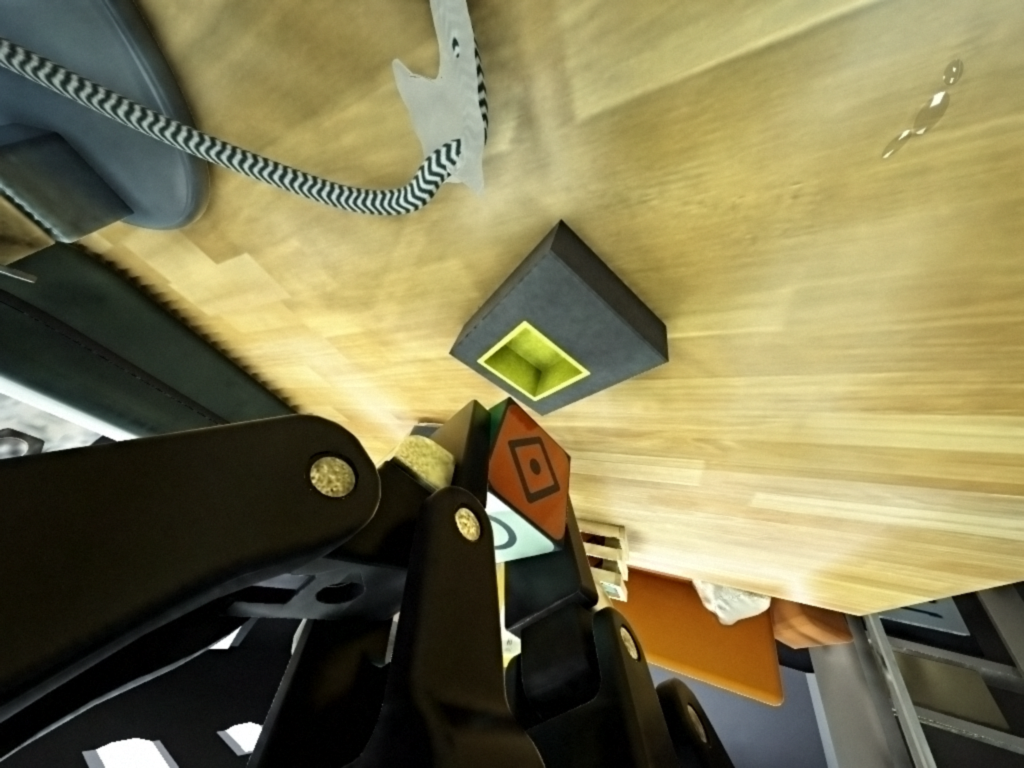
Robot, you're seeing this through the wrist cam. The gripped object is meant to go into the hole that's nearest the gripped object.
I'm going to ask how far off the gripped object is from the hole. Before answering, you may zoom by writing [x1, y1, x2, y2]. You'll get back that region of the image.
[340, 230, 760, 650]
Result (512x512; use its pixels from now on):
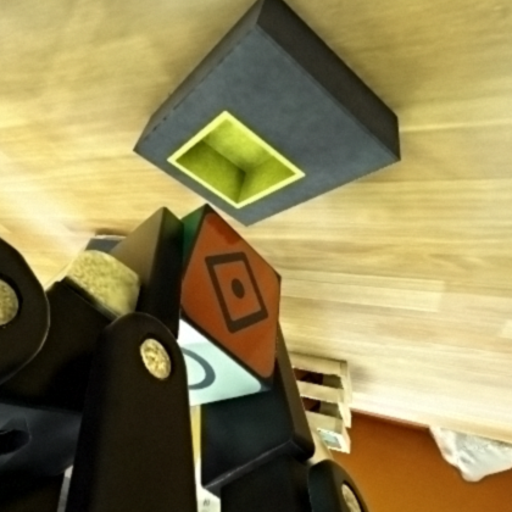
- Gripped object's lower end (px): [204, 261]
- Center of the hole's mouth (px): [232, 167]
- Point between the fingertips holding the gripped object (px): [196, 282]
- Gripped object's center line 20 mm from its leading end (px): [185, 327]
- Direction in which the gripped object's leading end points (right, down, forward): [0.21, -0.58, 0.79]
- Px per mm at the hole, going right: 2.8
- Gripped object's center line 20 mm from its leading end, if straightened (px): [181, 337]
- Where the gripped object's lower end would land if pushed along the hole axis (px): [238, 148]
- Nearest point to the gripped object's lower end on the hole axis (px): [199, 275]
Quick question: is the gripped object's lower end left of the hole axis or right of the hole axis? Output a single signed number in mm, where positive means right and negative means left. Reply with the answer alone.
0.2
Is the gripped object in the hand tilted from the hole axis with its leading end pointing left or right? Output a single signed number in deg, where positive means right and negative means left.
0
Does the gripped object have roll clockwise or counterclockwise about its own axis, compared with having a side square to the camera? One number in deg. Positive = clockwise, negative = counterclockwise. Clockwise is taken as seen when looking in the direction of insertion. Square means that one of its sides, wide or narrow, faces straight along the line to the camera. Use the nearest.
36
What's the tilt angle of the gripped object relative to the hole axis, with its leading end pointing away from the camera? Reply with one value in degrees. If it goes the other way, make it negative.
16
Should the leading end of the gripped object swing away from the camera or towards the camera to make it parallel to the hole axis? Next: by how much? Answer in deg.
Towards, 16°
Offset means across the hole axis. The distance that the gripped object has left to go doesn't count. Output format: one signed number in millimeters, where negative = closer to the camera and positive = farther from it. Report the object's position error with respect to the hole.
-10.4
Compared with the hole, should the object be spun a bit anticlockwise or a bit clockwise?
anticlockwise
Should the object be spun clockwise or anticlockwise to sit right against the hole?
anticlockwise
